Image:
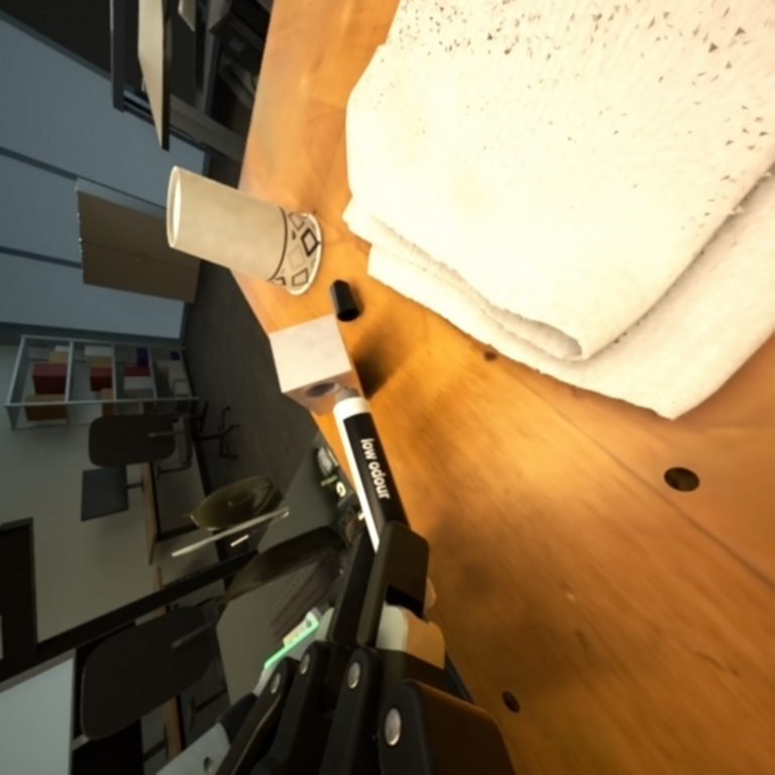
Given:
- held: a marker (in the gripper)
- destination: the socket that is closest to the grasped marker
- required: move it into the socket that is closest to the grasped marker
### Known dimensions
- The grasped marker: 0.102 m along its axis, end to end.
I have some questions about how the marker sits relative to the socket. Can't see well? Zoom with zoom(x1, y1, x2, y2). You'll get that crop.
zoom(250, 350, 420, 520)
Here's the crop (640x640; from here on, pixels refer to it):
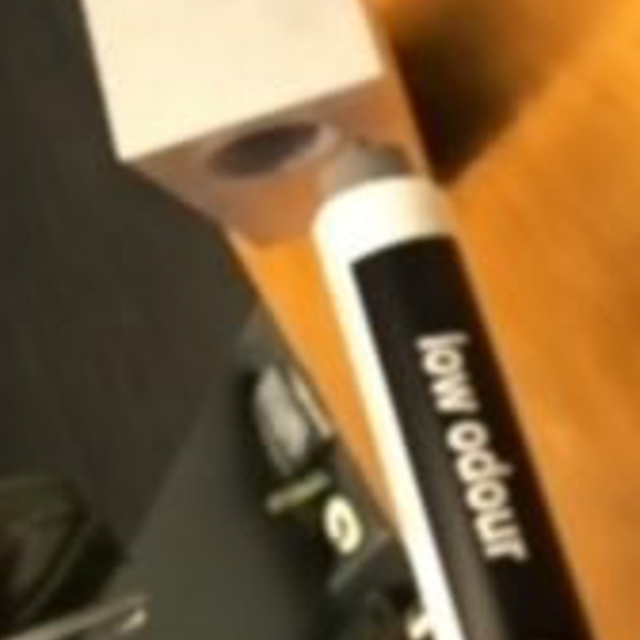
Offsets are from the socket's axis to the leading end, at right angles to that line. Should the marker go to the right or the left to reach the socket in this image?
The left
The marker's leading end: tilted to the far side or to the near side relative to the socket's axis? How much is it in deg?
5.7° to the far side
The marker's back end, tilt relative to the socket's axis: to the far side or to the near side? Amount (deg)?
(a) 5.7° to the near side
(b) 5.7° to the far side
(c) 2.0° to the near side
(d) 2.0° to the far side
a
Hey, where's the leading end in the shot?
(356, 140)
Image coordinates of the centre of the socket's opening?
(273, 151)
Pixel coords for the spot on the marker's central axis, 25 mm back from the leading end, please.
(407, 300)
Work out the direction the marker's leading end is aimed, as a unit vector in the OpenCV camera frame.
[-0.34, -0.86, 0.37]
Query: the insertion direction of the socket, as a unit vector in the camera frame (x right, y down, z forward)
[-0.32, -0.90, 0.28]
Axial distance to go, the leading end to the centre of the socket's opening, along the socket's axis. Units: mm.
2.6 mm
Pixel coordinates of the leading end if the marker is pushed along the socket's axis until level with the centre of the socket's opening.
(351, 124)
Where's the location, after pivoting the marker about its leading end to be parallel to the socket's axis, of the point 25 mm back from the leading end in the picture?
(406, 304)
